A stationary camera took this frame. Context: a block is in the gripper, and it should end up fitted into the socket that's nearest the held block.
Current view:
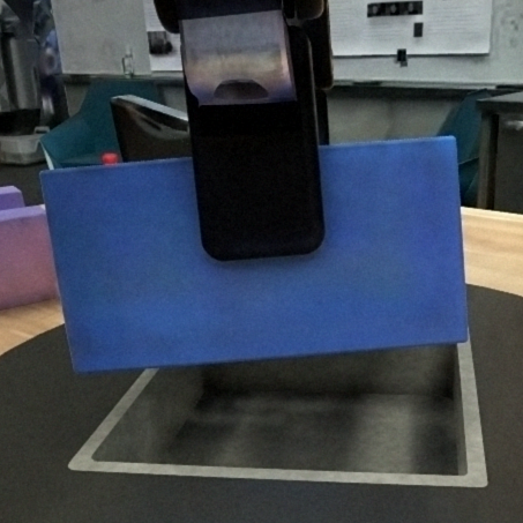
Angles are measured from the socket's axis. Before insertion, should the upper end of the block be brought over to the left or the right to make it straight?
right
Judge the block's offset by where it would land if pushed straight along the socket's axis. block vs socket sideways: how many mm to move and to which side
3.3 mm, right
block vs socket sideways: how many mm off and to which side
3.3 mm, left
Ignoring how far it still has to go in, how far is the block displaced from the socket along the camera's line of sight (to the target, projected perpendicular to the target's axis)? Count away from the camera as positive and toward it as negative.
+1.9 mm
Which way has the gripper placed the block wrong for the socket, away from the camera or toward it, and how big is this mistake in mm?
Away from the camera, 1.9 mm.
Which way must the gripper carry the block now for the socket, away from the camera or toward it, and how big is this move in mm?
Toward the camera, 1.9 mm.
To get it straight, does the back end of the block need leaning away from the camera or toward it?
Toward the camera
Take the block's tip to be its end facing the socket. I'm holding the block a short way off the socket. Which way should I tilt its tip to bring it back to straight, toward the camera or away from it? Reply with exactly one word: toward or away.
away
